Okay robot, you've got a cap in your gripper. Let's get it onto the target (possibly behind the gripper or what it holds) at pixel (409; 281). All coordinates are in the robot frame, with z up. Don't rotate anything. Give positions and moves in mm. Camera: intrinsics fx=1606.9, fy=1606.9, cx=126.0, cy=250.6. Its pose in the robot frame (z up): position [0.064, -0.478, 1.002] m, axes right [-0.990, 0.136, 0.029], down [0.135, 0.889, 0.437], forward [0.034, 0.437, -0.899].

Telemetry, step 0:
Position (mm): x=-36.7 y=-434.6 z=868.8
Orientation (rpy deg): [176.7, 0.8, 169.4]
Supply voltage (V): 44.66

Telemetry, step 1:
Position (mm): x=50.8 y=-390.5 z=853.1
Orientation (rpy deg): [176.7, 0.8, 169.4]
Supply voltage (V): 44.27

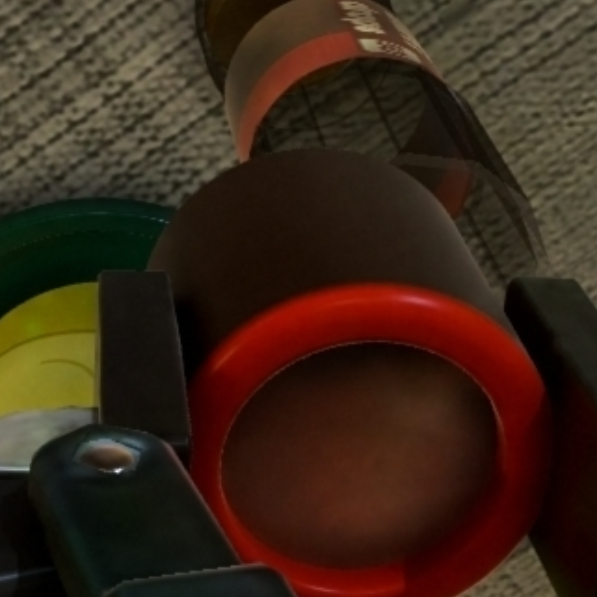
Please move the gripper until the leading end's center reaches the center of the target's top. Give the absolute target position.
x=37.8 y=-388.5 z=847.9

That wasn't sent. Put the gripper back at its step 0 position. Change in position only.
x=-87.5 y=-44.1 z=15.7

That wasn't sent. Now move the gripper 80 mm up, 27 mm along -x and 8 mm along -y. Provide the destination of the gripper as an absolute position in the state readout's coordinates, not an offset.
x=23.8 y=-398.5 z=933.1
